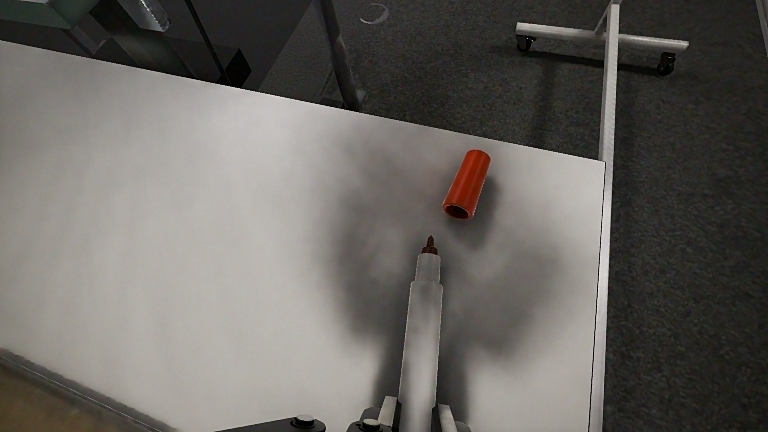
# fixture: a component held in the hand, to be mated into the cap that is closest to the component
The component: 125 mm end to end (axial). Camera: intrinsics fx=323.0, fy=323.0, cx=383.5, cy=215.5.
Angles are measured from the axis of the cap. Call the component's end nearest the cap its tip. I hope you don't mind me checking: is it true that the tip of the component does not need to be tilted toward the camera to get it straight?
No

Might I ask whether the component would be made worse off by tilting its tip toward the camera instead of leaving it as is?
No

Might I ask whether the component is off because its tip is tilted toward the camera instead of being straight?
No

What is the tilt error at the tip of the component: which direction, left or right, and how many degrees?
Left, 16°

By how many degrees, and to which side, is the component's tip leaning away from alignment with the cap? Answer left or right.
16 degrees, left

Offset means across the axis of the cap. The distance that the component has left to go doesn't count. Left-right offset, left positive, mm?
7.7 mm

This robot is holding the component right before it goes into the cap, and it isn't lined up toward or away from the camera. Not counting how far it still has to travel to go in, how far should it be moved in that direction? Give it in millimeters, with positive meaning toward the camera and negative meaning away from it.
+3.5 mm

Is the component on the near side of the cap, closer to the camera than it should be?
No

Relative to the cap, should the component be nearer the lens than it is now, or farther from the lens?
Nearer
